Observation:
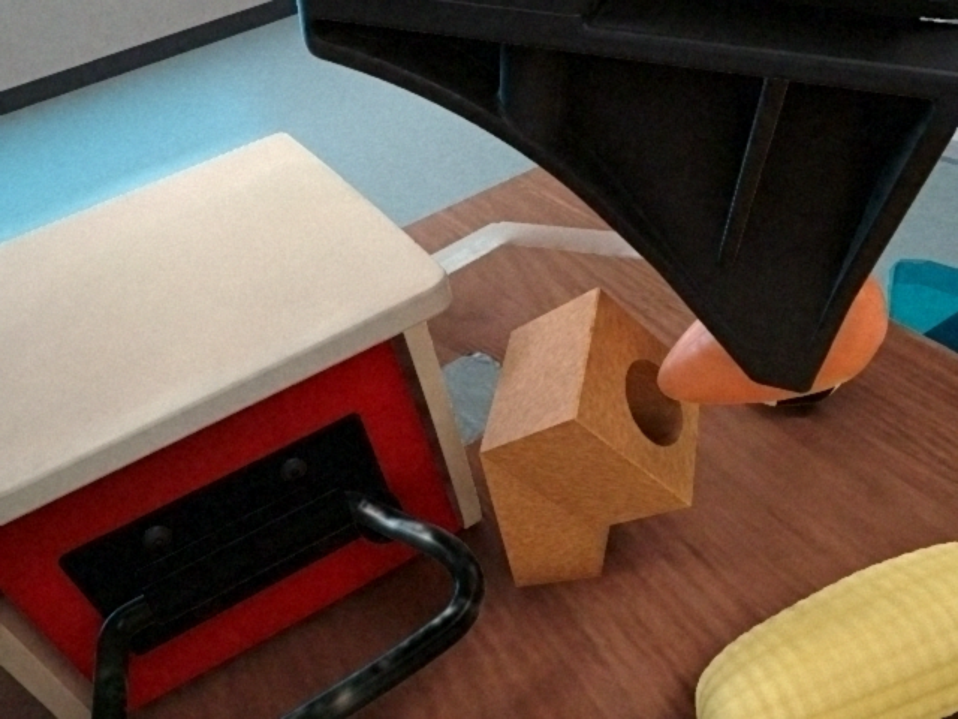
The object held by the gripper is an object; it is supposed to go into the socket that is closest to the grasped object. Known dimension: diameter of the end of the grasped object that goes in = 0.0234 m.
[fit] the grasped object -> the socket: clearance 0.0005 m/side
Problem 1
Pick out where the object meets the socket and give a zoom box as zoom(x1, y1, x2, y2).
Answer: zoom(458, 170, 958, 670)
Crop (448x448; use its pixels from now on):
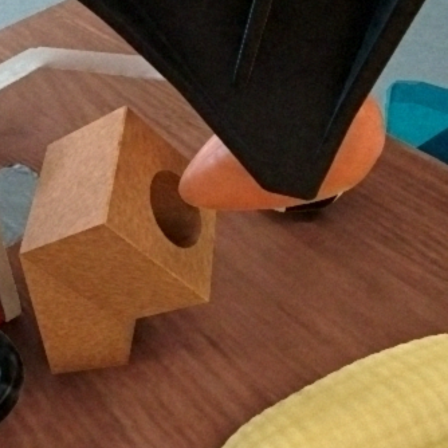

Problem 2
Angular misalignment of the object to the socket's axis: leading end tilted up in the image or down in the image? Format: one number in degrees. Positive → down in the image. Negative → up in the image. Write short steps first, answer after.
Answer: Leading end at (183, 194)
50 mm back along its center line: (342, 122)
If it were straight, that would be at (350, 132)
The difference has a component of 12.1 px up in the image
At about 4.16 px/mm, that's 12.1 / 4.16 = 2.9 mm
Its back end leans asin(2.9 / 50) = 3° that way, so its leading end points down in the image
Answer: 3

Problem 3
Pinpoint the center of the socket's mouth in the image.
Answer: (176, 208)

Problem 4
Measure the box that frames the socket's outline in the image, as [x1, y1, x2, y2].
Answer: [149, 169, 201, 248]

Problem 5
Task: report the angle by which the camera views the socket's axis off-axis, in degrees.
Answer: 57 deg

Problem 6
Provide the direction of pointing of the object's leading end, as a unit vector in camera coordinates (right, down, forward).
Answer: [-0.60, 0.37, 0.71]

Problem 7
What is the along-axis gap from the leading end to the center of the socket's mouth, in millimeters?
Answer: 5.4 mm

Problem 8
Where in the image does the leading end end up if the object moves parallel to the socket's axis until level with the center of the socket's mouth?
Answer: (168, 200)
